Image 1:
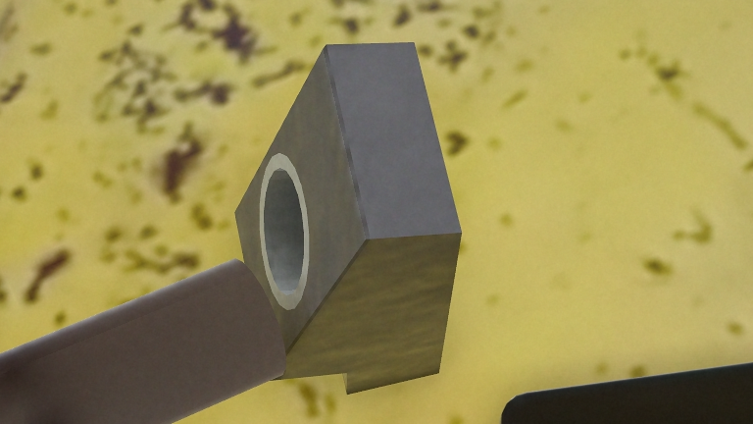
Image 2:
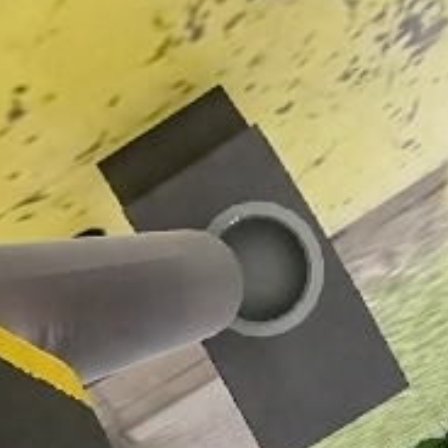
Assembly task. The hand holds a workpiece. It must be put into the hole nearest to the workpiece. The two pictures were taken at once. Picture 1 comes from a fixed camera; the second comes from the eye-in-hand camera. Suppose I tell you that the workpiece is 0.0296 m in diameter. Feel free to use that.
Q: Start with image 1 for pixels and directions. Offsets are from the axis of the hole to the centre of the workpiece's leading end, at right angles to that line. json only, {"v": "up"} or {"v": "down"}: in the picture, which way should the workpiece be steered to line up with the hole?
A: {"v": "up"}
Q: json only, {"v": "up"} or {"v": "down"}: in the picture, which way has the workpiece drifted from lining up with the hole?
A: {"v": "down"}
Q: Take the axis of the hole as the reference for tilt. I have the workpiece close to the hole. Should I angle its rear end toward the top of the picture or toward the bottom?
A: Top
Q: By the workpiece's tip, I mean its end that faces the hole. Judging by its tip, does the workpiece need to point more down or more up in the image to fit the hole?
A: down
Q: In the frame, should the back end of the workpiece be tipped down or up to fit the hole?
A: up
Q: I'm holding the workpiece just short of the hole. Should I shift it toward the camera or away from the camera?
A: I should shift it away from the camera.
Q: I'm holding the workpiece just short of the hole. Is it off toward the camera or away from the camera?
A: It's off toward the camera.
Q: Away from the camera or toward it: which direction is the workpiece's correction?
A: Away from the camera.
